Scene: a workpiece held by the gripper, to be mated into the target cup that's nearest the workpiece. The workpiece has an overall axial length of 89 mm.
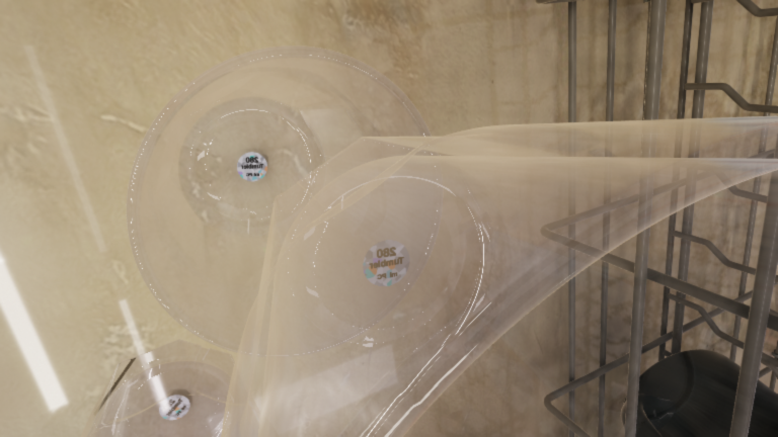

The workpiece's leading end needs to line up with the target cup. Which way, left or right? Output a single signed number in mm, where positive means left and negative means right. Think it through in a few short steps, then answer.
Leading end at [382, 259], target cup at [309, 214]
Gap along the axis ≈ 11.4 mm
Pushed straight in, it lands at [366, 246]
Its miss has a component of 55.9 px right
Scale that way ≈ 3.52 px/mm
Offset = 55.9 / 3.52 = 15.9 mm
So: 15.9
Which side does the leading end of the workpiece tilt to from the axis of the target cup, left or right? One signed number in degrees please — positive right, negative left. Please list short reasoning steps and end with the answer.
Leading end at [382, 259]
50 mm back along its center line: [480, 365]
If it were straight, that would be at [510, 356]
The difference has a component of 30.2 px left
At about 5.17 px/mm, that's 30.2 / 5.17 = 5.8 mm
Its rear end leans asin(5.8 / 50) = 7° that way, so its leading end points right
So: 7
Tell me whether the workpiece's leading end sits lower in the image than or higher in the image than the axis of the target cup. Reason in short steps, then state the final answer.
Leading end at [382, 259], target cup at [309, 214]
Gap along the axis ≈ 11.4 mm
Pushed straight in, it lands at [366, 246]
Its miss has a component of 39.4 px down in the image
Scale that way ≈ 3.51 px/mm
Offset = 39.4 / 3.51 = 11.2 mm
So: lower
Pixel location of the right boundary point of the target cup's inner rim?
[437, 199]
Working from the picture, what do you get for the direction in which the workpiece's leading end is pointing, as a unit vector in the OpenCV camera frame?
[-0.32, -0.26, 0.91]
